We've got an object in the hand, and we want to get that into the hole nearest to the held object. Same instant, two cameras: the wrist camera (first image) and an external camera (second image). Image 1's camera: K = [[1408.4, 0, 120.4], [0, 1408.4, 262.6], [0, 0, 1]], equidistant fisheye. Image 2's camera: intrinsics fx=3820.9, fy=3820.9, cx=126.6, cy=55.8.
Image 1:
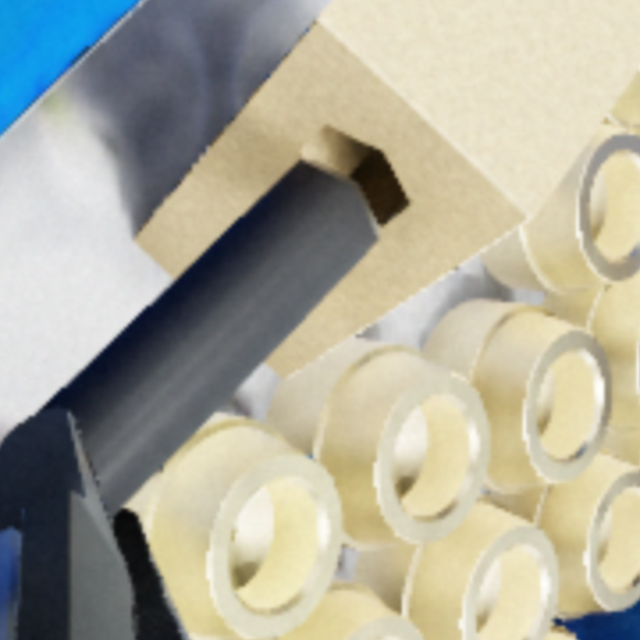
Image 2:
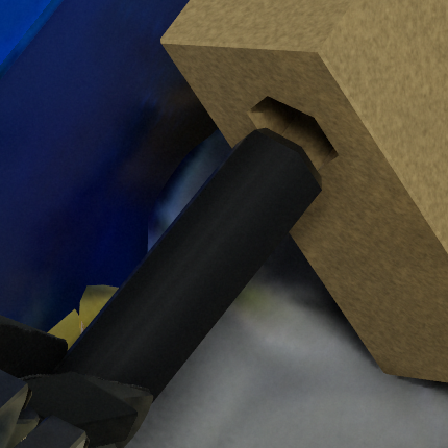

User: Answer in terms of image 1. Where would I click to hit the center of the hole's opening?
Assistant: (354, 176)

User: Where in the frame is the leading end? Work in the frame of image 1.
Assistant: (335, 201)

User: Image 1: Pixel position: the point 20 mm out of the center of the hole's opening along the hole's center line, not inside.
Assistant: (268, 277)

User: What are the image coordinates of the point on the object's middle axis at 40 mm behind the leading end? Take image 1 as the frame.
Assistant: (136, 401)

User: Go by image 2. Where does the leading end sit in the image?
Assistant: (286, 157)

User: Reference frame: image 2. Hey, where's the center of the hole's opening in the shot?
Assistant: (292, 133)

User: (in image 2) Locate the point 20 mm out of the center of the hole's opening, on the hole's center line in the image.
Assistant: (228, 221)

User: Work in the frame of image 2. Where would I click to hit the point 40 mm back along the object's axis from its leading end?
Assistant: (144, 334)

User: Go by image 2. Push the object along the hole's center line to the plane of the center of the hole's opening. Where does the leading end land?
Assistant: (298, 140)

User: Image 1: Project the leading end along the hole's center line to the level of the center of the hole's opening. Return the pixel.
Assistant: (352, 182)

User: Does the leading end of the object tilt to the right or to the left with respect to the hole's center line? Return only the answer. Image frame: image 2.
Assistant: Right

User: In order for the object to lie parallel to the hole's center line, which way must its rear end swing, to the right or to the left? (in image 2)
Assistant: Right

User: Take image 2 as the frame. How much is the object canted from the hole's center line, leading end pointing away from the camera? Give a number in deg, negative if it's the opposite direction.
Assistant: -2

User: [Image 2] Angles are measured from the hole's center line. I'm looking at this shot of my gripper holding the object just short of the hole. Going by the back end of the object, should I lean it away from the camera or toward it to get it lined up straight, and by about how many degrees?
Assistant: Toward the camera, 2°

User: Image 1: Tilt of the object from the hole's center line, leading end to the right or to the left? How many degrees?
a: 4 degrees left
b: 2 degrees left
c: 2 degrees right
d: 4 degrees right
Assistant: d

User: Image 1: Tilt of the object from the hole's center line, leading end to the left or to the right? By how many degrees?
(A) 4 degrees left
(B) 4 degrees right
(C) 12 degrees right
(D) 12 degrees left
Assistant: B
